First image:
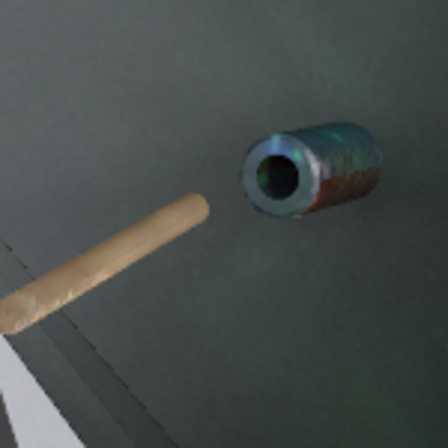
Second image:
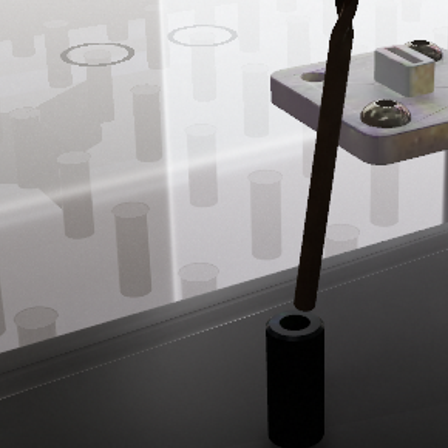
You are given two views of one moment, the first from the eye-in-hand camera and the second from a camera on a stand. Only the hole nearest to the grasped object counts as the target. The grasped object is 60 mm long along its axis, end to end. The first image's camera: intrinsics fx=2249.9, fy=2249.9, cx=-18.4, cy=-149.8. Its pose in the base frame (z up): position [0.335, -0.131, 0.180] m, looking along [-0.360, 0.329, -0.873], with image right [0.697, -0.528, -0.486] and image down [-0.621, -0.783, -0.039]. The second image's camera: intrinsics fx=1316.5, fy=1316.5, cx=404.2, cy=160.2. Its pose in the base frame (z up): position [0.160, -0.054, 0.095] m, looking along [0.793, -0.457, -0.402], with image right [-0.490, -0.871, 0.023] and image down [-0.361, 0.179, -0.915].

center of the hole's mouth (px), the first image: (277, 177)
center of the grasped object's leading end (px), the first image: (195, 207)
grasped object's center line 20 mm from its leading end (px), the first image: (79, 275)
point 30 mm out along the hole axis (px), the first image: (103, 218)
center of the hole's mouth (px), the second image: (295, 322)
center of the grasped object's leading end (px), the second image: (304, 306)
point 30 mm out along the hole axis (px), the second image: (291, 65)
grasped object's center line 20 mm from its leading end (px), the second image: (328, 133)
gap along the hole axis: 0.49 cm
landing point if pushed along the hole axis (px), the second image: (304, 346)
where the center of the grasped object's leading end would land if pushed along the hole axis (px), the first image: (221, 200)
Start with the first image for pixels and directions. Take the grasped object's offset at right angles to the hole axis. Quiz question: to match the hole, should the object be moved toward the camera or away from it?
Toward it
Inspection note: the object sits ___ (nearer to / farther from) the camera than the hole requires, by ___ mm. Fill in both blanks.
Farther from, 5.0 mm
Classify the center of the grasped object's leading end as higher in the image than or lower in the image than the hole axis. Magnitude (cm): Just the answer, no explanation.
0.07 cm lower
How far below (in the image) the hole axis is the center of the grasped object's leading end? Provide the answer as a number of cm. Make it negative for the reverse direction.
0.07
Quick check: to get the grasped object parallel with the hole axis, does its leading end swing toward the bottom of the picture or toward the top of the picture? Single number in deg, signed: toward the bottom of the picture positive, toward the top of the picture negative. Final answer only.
7
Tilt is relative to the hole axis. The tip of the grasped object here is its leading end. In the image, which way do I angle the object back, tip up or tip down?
Tip down
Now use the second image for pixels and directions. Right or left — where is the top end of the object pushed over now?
It is pushed over to the right.
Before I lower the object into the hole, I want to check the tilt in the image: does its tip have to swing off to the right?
Yes
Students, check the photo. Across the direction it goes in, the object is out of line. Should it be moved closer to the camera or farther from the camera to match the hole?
Farther
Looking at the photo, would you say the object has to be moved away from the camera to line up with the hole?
Yes
